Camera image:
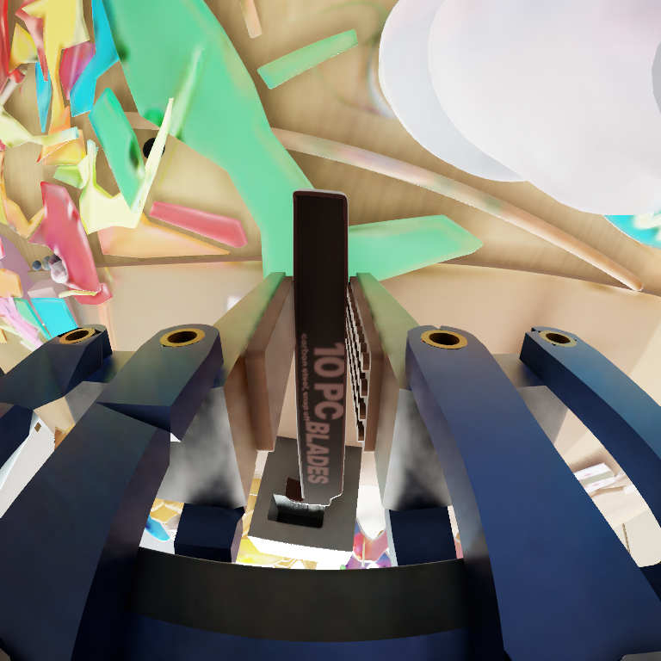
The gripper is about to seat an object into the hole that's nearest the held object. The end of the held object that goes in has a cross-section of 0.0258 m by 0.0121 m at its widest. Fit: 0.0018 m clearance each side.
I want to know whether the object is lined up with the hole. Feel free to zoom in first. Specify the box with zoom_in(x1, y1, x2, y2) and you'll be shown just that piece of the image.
zoom_in(170, 280, 460, 570)
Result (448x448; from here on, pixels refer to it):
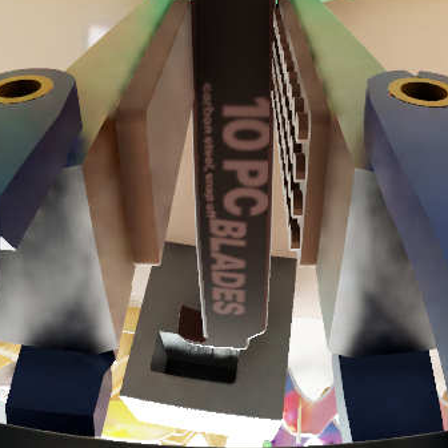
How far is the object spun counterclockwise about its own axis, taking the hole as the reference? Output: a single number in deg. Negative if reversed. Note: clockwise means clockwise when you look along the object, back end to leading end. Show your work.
Across its leading end, its midline runs from (198, 333) to (248, 335)
Matched to the hole, that would run from (198, 331) to (248, 337)
So it's rolled about 6° counterclockwise
Final answer: 6
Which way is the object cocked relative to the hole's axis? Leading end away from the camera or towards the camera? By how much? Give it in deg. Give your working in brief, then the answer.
If it were straight, the object would be seen about 20° from end-on
It's seen about 35° from end-on
Its back end leans 35 - 20 = 15° away from the camera, so its leading end points towards the camera
Final answer: 15 degrees towards
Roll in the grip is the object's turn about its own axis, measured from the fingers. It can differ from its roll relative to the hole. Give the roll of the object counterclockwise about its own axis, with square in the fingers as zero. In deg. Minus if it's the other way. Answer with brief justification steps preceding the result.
Across its leading end, its midline runs from (198, 333) to (248, 335)
Square in the fingers, that would run from (198, 334) to (248, 335)
So it's rolled about 1° clockwise
Final answer: -1
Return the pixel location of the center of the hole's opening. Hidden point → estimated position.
(195, 357)
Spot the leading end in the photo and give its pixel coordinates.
(223, 334)
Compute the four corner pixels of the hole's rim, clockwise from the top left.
(158, 330), (240, 343), (234, 384), (149, 371)
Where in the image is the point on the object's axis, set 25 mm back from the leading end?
(222, 284)
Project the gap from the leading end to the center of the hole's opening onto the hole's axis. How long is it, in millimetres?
23.9 mm
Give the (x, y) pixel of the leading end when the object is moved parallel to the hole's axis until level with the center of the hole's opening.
(223, 357)
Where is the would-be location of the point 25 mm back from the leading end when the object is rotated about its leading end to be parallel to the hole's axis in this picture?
(223, 303)
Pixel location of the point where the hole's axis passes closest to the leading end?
(191, 335)
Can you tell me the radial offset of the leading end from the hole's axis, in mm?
9.7
